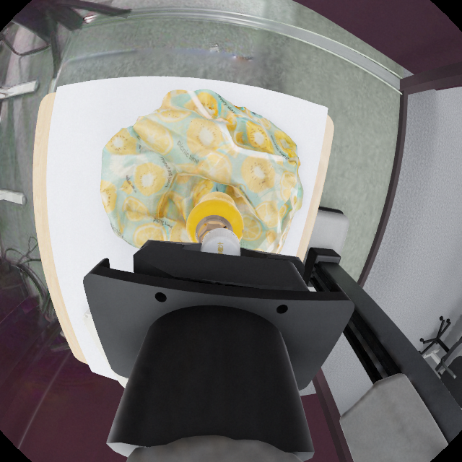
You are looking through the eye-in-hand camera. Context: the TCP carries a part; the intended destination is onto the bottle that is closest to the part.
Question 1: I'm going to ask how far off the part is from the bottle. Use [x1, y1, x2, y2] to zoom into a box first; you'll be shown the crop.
[180, 190, 280, 290]
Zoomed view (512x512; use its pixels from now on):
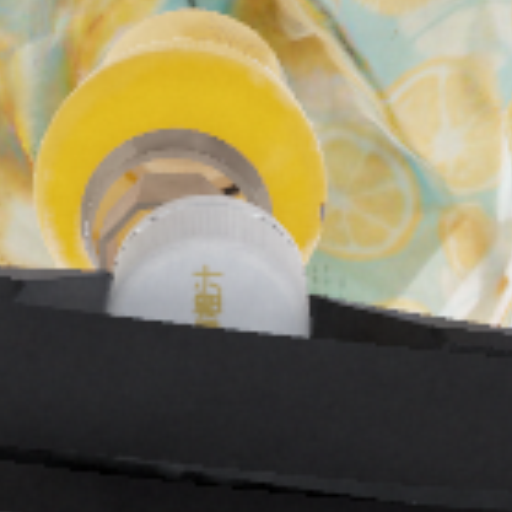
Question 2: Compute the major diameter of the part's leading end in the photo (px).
193 px
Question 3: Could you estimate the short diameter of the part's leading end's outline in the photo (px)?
176 px
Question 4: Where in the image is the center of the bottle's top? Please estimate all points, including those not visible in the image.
(170, 269)
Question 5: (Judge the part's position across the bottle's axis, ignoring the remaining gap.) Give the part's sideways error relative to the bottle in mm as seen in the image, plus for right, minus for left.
+6.6 mm
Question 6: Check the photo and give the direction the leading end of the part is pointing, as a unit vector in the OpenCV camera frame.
[-0.03, -0.34, 0.94]
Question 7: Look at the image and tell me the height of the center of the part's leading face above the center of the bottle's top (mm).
7.3 mm
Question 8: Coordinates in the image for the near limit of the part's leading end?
(217, 194)
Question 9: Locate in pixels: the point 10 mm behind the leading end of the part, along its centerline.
(208, 312)
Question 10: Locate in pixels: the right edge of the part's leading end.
(305, 292)
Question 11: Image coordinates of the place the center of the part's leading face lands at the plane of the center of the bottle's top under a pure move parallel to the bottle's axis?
(209, 268)
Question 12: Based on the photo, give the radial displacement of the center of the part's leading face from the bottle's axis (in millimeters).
6.6 mm
